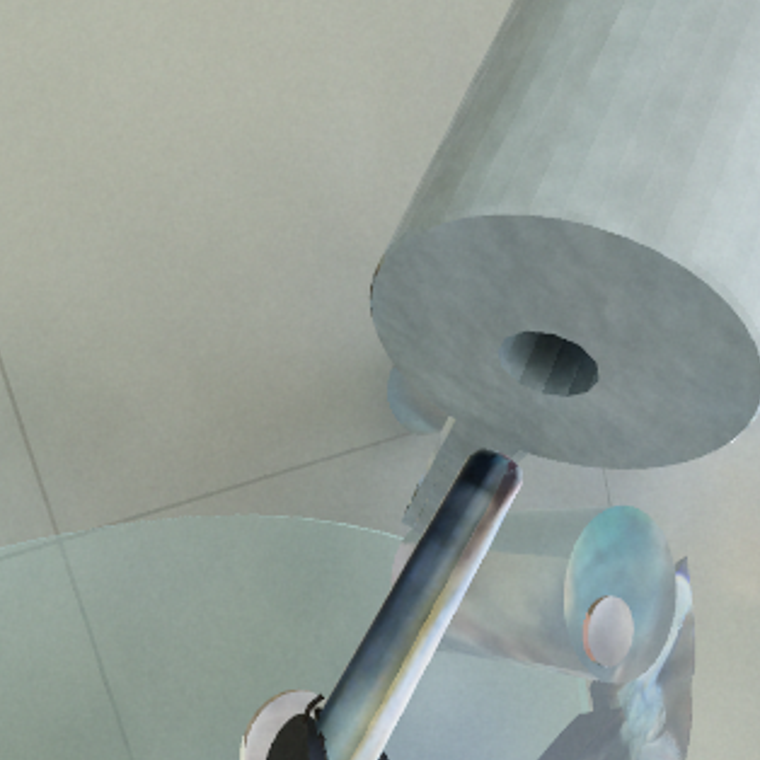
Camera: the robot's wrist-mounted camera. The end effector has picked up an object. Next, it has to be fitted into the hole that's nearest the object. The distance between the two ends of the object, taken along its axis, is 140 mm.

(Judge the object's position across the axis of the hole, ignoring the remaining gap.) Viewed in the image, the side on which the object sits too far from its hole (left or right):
Left

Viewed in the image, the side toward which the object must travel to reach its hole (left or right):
Right

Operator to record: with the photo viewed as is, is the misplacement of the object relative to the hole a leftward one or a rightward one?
Leftward

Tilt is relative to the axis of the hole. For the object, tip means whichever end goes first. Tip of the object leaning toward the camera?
Yes

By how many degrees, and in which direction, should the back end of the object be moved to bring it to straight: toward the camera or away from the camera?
16°, toward the camera

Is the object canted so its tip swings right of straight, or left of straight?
Right

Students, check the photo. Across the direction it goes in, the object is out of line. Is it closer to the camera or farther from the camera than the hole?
Farther
